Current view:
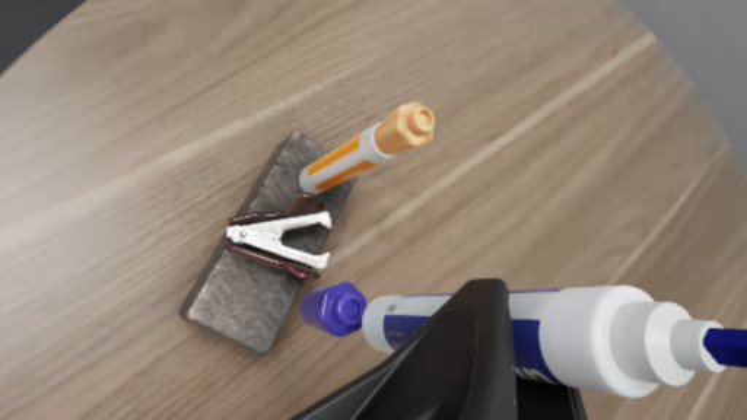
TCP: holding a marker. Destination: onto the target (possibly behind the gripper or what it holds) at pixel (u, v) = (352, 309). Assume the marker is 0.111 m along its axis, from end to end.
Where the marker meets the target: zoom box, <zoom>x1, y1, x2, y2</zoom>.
<zoom>310, 230, 460, 380</zoom>
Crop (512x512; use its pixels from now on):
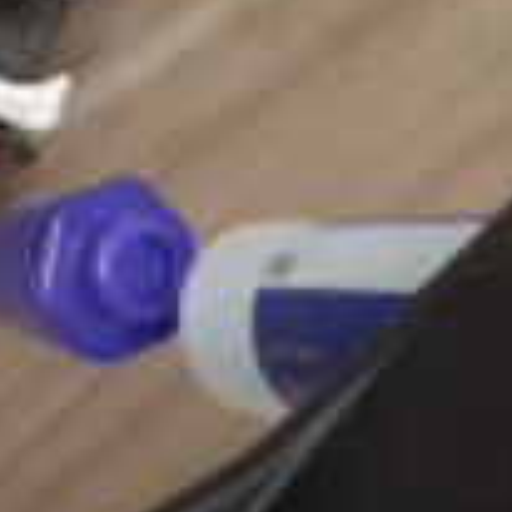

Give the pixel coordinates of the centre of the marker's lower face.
[261, 316]

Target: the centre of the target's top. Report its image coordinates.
[146, 268]

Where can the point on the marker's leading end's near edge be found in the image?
[177, 313]

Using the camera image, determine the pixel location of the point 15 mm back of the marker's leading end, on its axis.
[336, 321]

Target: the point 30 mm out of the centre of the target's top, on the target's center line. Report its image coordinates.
[303, 272]

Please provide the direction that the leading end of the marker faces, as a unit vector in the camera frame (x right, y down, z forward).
[-0.41, 0.18, 0.89]

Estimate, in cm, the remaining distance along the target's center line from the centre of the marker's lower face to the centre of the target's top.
1.38 cm

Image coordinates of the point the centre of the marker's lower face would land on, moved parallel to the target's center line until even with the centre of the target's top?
[192, 311]

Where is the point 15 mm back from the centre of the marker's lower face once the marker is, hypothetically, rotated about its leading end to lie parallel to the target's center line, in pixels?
[349, 322]

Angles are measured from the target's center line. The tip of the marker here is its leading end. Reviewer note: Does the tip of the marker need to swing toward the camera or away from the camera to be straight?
The tip needs to swing 5.2° toward the camera.

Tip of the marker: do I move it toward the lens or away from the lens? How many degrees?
Toward the lens, 5.2°

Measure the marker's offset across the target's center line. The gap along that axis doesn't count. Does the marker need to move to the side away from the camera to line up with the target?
No

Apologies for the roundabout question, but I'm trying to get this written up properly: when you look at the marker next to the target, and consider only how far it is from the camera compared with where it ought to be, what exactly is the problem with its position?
It's too far from the camera

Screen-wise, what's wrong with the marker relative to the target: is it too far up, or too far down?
It's too far down on the screen.

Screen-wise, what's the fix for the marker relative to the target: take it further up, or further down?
Take it further up on the screen.

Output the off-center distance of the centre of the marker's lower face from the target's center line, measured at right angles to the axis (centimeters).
0.69 cm
